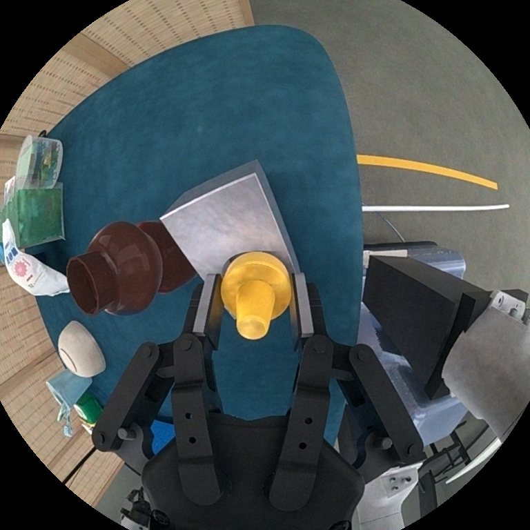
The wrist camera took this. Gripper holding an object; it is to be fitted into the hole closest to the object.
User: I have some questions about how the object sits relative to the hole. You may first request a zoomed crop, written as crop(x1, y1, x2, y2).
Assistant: crop(160, 200, 340, 380)
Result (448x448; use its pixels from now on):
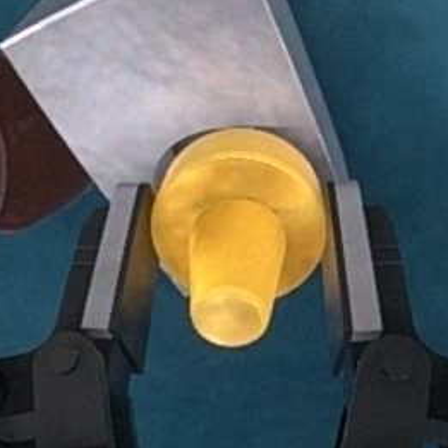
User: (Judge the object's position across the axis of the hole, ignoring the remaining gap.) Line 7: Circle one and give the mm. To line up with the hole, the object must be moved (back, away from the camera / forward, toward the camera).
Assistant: Back, away from the camera, 4 mm
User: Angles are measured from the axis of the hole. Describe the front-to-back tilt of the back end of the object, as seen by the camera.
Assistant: Leaning toward the camera
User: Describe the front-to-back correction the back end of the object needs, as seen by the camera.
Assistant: Leaning away from the camera
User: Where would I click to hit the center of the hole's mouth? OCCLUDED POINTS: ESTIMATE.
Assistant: (227, 190)
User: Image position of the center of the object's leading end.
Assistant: (241, 201)
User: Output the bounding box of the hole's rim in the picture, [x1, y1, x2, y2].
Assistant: [152, 128, 303, 242]
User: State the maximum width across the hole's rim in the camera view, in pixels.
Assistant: 151 px
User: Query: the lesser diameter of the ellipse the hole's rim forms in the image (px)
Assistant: 113 px
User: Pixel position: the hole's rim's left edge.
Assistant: (152, 187)
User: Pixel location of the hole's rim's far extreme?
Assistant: (226, 242)
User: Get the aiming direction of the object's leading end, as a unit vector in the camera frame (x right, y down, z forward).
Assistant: [0.01, -0.39, 0.92]
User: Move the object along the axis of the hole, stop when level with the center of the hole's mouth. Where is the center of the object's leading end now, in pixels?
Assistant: (241, 180)
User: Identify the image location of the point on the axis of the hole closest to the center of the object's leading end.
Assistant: (226, 211)
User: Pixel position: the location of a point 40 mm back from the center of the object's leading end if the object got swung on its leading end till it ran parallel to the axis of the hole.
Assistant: (239, 341)
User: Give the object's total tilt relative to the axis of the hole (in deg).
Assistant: 15 degrees
